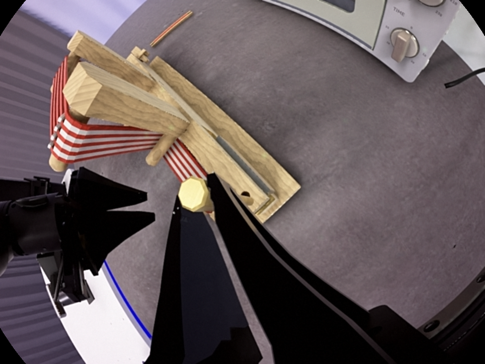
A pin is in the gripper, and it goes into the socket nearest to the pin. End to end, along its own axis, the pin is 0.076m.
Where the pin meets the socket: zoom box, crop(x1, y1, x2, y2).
crop(210, 150, 310, 250)
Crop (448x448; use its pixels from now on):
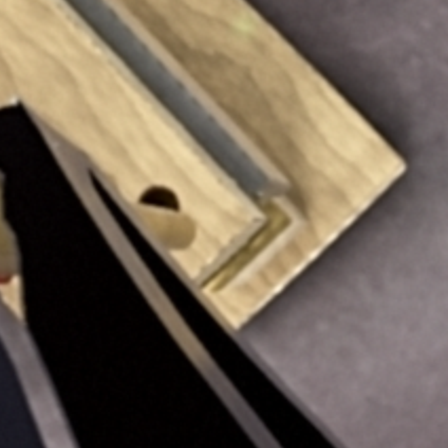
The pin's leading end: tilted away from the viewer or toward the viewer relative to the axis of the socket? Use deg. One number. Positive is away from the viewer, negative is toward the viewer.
+1
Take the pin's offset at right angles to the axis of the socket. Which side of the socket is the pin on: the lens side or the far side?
the lens side
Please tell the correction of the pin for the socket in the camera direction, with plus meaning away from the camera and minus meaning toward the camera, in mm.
+7.3 mm
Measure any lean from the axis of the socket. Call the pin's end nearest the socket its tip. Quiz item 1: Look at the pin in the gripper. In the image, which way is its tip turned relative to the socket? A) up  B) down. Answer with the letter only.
B
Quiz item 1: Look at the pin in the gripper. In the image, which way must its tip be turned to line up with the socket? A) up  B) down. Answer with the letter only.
A
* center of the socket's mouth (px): (158, 207)
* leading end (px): (179, 232)
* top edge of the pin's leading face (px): (180, 212)
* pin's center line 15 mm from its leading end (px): (152, 228)
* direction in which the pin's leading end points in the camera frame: [0.30, 0.13, 0.95]
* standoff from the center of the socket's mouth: 10.8 mm
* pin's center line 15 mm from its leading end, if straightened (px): (149, 232)
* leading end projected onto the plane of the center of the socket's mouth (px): (198, 231)
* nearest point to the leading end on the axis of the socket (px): (137, 205)
